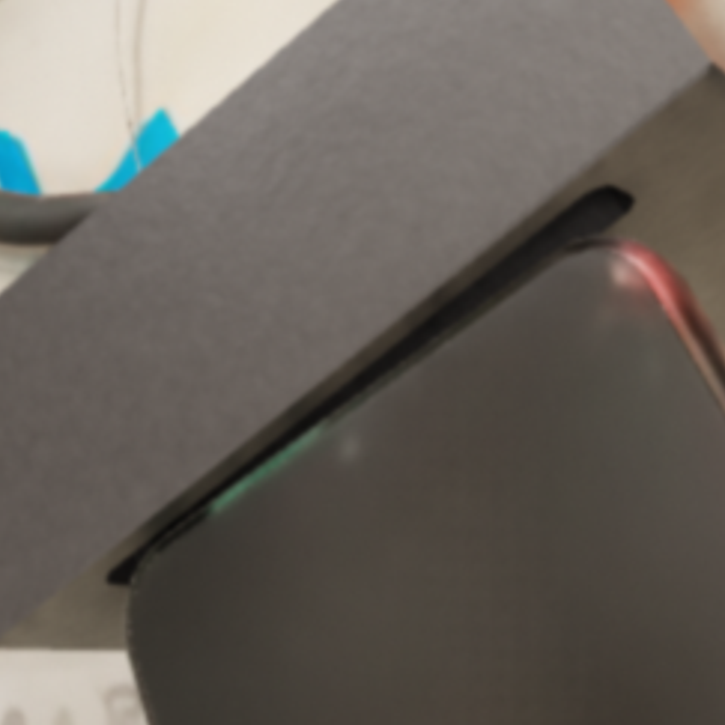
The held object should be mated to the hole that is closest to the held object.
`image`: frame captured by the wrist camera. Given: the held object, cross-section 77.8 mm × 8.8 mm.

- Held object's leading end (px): (366, 401)
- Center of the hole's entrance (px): (361, 397)
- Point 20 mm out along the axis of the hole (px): (436, 547)
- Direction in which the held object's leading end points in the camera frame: [-0.37, -0.69, 0.62]
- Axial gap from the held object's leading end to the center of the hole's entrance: 2 mm
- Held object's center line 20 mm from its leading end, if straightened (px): (444, 556)
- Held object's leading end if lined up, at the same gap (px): (369, 413)
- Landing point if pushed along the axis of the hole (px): (358, 385)

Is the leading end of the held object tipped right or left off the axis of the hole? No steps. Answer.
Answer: Right

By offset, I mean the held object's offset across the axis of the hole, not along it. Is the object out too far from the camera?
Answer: No

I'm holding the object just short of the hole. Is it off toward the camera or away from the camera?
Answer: It's off toward the camera.

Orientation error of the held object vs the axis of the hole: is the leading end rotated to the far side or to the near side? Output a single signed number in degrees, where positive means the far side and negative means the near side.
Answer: 4.7

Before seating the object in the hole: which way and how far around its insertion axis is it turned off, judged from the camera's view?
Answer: clockwise 2.2°

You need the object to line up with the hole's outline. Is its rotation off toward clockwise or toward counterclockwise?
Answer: It's off toward clockwise.
